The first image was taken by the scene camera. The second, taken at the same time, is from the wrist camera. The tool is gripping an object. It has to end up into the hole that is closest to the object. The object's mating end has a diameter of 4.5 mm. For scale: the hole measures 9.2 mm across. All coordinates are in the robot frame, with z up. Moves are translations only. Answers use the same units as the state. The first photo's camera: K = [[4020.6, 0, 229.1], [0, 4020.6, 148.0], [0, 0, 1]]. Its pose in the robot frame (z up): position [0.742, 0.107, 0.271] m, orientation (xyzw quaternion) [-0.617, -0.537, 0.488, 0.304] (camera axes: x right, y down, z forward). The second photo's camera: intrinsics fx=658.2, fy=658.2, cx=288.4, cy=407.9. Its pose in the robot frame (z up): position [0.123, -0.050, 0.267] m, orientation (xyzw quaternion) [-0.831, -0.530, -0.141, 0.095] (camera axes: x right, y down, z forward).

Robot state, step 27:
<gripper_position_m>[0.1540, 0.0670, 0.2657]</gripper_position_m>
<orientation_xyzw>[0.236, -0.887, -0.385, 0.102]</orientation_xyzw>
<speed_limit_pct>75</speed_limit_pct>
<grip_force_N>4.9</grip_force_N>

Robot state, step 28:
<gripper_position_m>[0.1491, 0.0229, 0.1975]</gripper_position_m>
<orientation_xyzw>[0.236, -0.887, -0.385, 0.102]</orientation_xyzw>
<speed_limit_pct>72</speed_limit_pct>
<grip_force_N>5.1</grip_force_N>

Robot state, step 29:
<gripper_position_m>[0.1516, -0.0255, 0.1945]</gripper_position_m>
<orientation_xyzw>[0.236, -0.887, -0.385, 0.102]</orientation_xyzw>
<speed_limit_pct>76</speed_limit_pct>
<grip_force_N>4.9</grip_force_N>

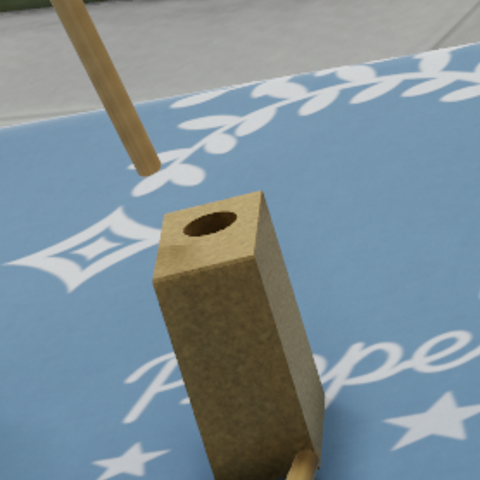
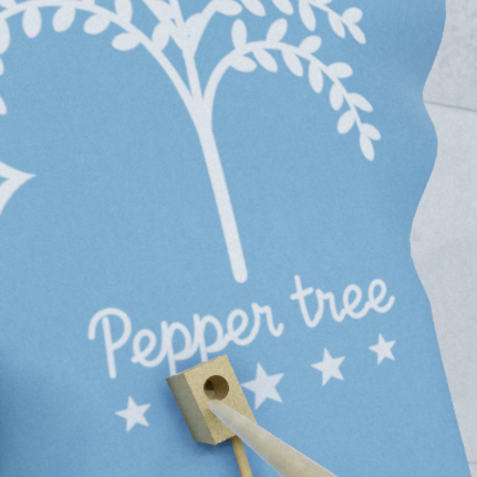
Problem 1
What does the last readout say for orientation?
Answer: [0.236, -0.887, -0.385, 0.102]
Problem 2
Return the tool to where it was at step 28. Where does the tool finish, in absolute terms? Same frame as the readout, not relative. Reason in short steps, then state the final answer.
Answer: Now at [0.1516, -0.0255, 0.1945]
Move by [-0.0025, 0.0484, 0.0030]
x: 0.1516 - 0.0025 = 0.1491
y: -0.0255 + 0.0484 = 0.0229
z: 0.1945 + 0.0030 = 0.1975
=> [0.1491, 0.0229, 0.1975]
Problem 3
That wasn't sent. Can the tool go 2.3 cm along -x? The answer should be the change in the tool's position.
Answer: [-0.0230, 0.0000, 0.0000]
